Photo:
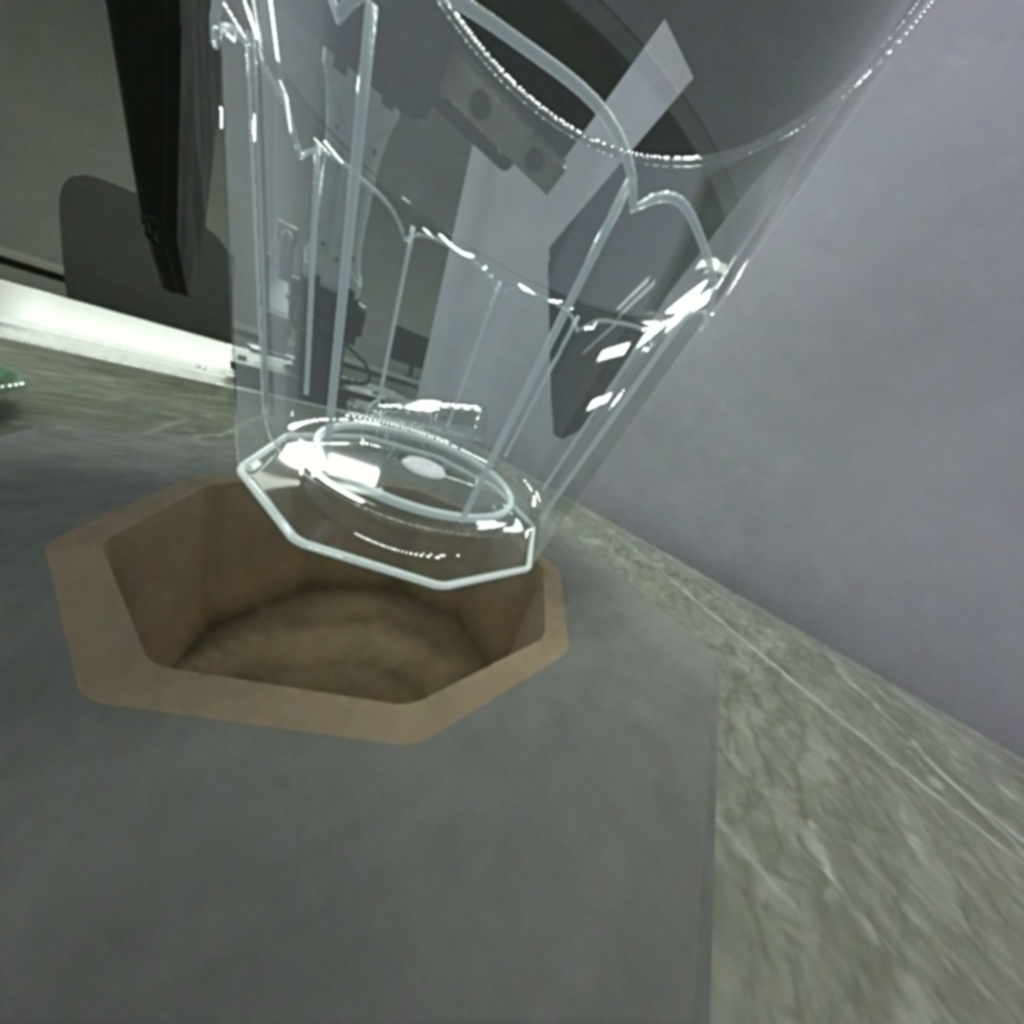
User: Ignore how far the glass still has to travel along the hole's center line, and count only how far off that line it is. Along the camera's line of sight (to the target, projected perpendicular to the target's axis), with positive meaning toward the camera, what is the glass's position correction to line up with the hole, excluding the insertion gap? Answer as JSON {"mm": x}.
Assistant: {"mm": 12}
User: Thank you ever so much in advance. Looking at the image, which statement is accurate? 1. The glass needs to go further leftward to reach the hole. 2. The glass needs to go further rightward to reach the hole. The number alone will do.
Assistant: 1
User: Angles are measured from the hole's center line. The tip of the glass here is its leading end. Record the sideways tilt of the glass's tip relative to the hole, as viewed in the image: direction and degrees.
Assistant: Left, 4°
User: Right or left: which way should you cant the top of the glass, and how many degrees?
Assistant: Left, 4 degrees
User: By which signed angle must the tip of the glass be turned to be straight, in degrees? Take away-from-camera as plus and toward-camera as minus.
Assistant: -5°
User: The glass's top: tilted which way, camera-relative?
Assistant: Toward the camera.
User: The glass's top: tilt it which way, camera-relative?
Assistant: Away from the camera.
